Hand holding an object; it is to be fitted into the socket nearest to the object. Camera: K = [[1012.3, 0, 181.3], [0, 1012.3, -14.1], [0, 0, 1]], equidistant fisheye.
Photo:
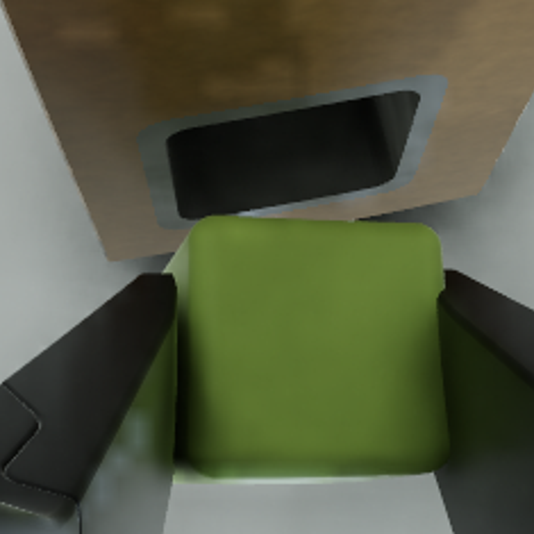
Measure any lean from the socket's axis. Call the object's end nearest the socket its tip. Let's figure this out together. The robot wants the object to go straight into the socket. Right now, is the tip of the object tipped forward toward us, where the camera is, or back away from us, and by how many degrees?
Forward toward us, 2 degrees.
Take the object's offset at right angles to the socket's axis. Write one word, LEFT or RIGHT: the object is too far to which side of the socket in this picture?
LEFT
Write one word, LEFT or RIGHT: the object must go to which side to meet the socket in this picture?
RIGHT
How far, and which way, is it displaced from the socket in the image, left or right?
2.1 mm left
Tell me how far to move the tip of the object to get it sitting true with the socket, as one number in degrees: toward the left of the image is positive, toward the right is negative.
10°
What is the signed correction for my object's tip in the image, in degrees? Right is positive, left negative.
-10°
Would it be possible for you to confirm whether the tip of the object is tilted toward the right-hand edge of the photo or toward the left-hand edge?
It is tilted toward the right-hand edge.
